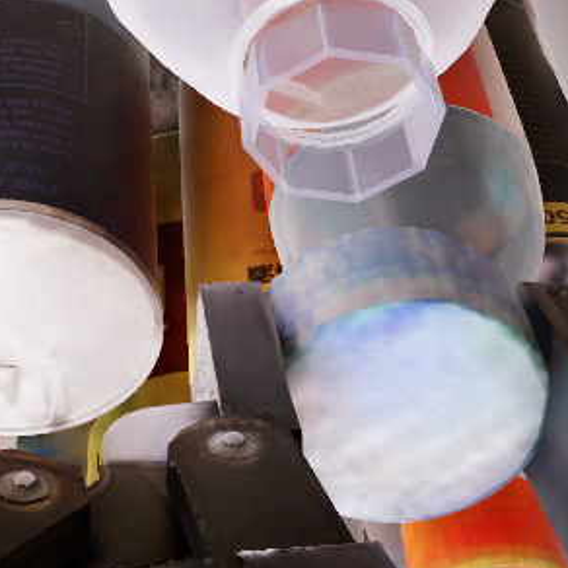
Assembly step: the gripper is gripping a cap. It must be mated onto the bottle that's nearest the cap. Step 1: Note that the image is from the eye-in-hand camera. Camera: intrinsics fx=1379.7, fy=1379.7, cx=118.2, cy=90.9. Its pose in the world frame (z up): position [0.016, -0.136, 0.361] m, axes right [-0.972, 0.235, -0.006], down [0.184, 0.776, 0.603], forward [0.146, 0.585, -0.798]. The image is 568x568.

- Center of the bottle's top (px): (343, 128)
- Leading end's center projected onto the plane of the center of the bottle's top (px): (348, 162)
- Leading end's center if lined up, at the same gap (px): (378, 304)

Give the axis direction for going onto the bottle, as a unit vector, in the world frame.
[0.00, 0.00, -1.00]
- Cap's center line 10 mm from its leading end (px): (399, 394)

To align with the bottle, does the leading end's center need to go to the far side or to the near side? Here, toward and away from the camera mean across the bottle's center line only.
Near side

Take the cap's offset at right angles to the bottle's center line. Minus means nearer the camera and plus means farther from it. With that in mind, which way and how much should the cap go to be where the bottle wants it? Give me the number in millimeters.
-6 mm

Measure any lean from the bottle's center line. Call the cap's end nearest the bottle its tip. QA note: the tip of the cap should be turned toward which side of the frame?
Right
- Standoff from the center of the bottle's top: 33 mm

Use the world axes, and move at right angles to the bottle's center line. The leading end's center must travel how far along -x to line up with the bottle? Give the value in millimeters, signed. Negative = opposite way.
0
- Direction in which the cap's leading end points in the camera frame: [0.00, -0.46, 0.89]

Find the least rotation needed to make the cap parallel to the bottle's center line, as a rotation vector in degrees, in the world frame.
[-10, 3, 0]
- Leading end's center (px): (383, 340)

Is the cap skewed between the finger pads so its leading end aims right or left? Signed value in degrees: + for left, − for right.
0
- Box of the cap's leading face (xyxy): [246, 224, 522, 445]

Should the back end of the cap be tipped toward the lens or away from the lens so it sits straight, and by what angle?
Away from the lens, 10°

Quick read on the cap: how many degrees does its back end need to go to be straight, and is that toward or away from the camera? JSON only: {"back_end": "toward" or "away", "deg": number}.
{"back_end": "away", "deg": 10}
